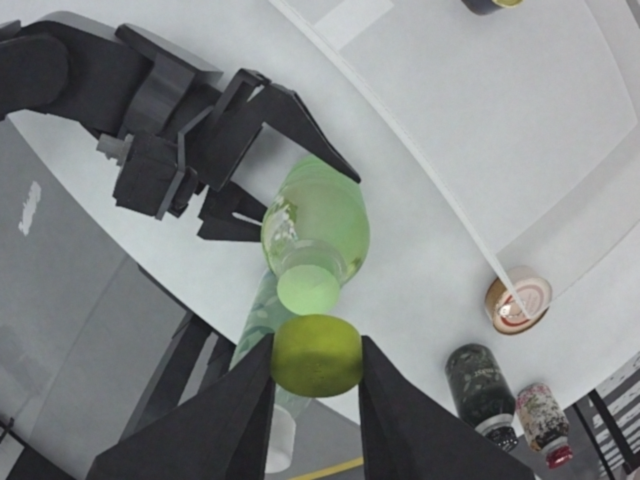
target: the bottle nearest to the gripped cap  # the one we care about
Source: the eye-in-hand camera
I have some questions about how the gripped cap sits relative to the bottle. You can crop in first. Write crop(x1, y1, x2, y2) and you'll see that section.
crop(210, 250, 400, 440)
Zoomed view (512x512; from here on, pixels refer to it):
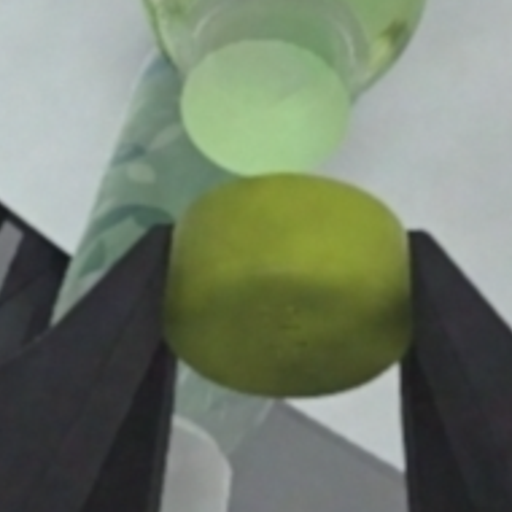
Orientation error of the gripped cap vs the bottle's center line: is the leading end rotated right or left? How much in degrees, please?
Left, 1°
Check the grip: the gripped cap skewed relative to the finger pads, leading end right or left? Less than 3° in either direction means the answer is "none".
none
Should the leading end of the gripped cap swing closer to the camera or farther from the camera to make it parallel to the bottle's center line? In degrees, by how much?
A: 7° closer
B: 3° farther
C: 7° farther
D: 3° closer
C
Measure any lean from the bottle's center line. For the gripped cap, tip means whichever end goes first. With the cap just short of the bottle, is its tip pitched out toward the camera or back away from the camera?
Out toward the camera
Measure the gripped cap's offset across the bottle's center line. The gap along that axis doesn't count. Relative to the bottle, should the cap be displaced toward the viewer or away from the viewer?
Toward the viewer
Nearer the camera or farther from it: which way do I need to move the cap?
Nearer the camera.
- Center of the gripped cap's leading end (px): (290, 254)
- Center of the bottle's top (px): (265, 112)
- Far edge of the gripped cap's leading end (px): (282, 320)
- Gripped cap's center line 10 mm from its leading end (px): (287, 318)
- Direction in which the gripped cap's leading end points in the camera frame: [0.03, -0.53, 0.85]
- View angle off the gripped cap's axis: 51°
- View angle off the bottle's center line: 35°
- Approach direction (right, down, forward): [0.04, -0.43, 0.90]
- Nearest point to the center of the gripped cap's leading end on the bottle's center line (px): (250, 234)
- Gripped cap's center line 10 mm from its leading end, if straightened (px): (286, 312)
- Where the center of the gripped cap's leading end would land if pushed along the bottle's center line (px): (298, 131)
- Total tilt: 7°
